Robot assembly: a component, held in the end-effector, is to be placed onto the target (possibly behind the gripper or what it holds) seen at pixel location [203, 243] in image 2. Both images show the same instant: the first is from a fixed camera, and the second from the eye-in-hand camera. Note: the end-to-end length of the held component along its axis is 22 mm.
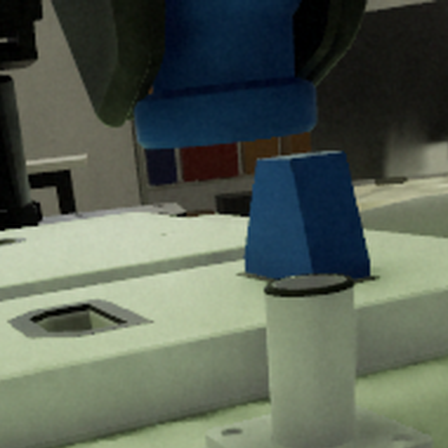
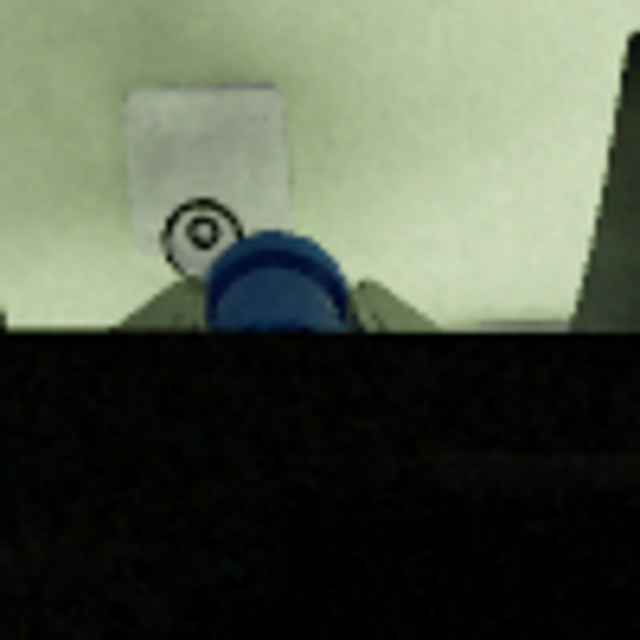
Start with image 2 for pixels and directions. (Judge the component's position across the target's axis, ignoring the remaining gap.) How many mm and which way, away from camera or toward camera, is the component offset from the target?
1 mm toward the camera.
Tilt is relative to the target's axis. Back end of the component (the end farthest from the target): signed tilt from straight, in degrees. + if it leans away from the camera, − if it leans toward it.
-2°
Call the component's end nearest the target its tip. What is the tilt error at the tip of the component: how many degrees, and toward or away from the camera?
2° away from the camera
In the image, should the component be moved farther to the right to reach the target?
No
